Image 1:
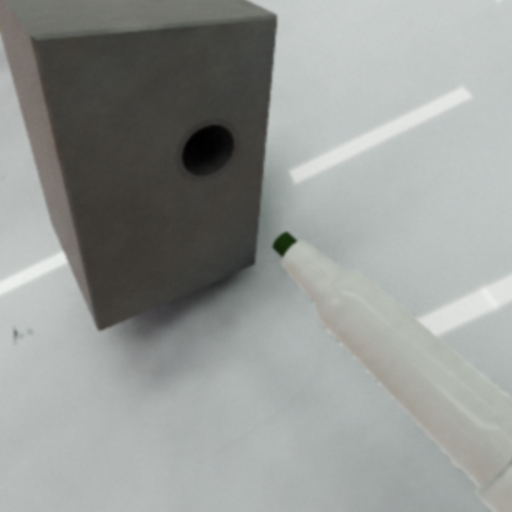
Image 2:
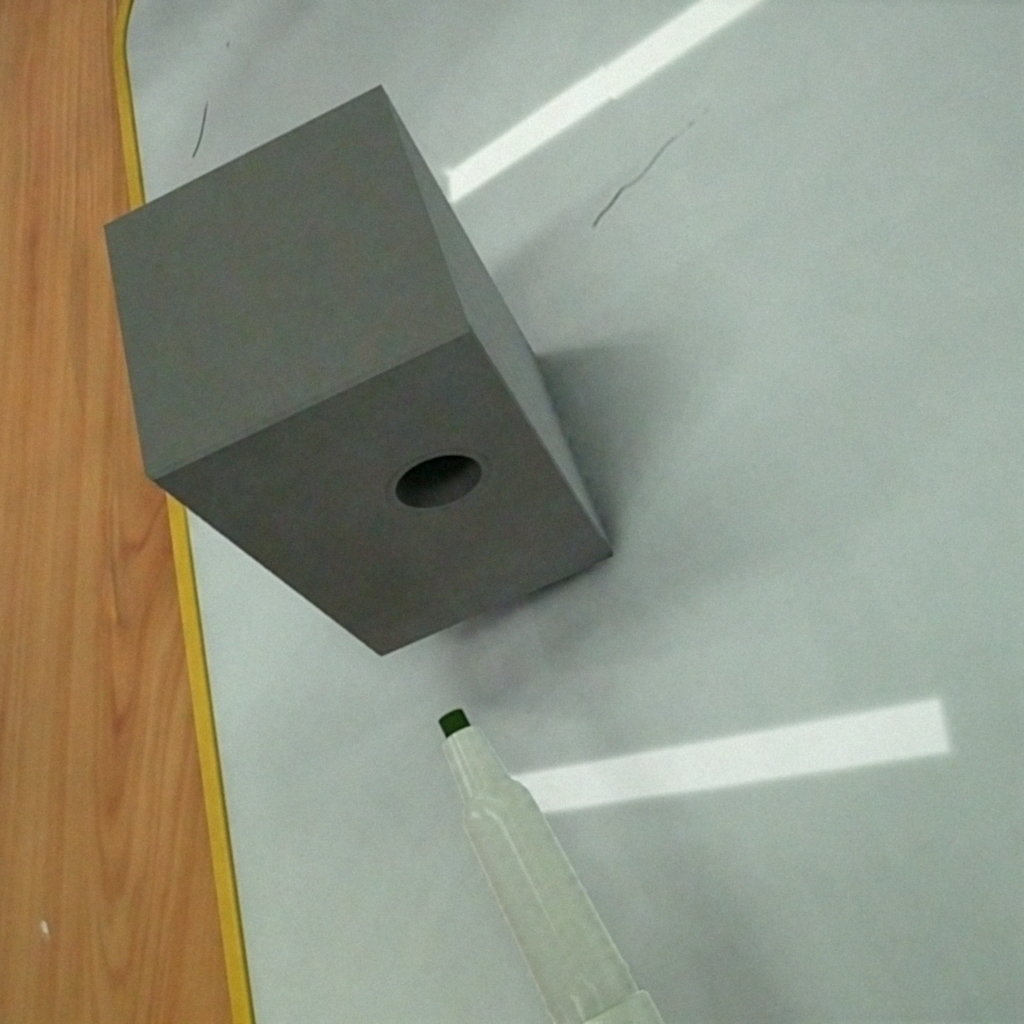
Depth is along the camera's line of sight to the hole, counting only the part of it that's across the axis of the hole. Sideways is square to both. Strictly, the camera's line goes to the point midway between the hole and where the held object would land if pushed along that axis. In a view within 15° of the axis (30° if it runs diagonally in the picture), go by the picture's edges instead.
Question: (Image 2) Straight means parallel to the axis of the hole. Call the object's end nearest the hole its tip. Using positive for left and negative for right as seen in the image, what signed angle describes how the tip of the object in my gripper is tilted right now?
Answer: 10°
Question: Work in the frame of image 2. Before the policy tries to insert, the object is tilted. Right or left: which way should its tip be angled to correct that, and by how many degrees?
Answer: Right, 10 degrees
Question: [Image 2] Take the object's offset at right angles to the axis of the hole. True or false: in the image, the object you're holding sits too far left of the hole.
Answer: True
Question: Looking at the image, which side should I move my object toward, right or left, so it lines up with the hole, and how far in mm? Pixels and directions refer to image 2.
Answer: Right, 6.4 mm
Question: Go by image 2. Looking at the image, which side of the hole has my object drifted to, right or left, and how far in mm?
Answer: Left, 6.4 mm
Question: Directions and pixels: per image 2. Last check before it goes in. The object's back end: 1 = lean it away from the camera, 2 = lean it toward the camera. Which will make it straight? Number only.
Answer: 2
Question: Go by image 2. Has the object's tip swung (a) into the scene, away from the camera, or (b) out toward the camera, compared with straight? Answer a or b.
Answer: b
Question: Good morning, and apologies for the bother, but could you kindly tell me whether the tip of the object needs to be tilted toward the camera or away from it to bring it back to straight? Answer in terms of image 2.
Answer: Away
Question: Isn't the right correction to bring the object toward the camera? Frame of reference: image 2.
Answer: No
